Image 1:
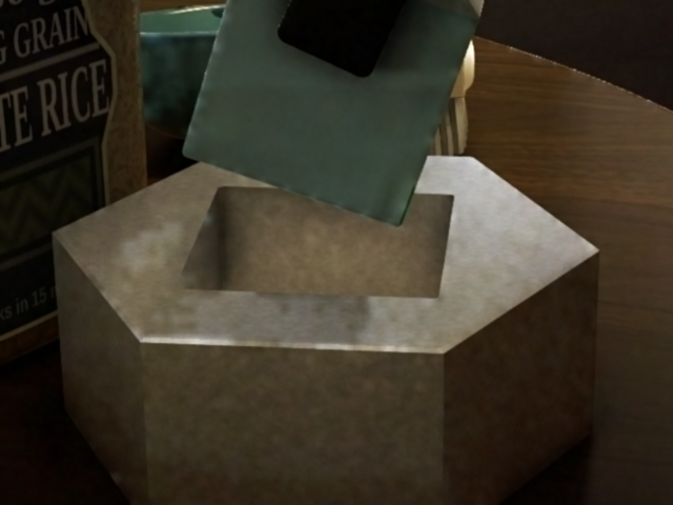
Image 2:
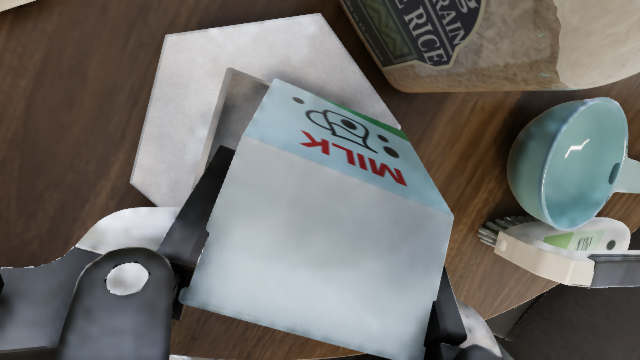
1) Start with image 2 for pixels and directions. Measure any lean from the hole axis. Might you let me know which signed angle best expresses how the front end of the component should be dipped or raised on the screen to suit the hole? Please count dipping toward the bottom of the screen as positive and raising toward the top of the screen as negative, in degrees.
+16°

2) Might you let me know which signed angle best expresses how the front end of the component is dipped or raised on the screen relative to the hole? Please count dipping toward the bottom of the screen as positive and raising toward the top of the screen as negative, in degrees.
-16°

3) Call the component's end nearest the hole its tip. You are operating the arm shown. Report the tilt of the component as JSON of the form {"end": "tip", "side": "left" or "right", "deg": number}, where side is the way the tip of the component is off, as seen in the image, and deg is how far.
{"end": "tip", "side": "right", "deg": 11}

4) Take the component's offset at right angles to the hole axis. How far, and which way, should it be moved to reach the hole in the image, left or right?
16 mm left

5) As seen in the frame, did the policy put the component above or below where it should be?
Below

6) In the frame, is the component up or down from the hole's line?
It's down from the line in the frame.

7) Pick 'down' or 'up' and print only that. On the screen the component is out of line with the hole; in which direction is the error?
down
